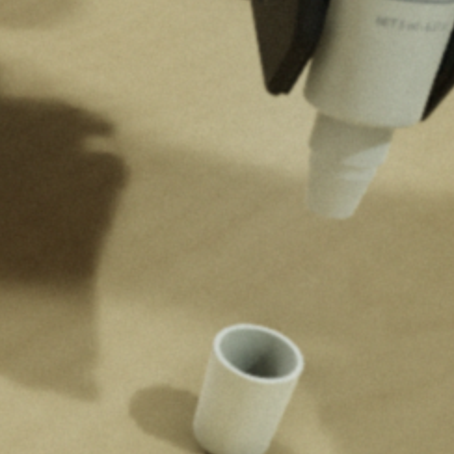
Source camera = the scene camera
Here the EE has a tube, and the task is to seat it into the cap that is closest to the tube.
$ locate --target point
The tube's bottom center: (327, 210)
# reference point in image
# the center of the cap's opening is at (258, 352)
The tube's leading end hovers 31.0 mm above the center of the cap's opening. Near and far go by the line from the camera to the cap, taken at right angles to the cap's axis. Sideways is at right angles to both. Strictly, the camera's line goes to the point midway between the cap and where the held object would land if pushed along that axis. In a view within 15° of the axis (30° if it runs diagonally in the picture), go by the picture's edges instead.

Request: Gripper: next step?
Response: Swing the tube's back end 5° nearer to the camera, pivoting on its bottom. Shift the tube 3 mm to the left and 5 mm further from the camera. Then push it straight in.
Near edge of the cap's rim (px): (250, 375)
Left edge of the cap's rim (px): (220, 340)
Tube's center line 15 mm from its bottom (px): (358, 110)
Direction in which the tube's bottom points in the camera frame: [-0.12, 0.82, 0.55]
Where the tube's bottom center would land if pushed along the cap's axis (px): (271, 374)
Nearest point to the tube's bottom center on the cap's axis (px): (311, 190)
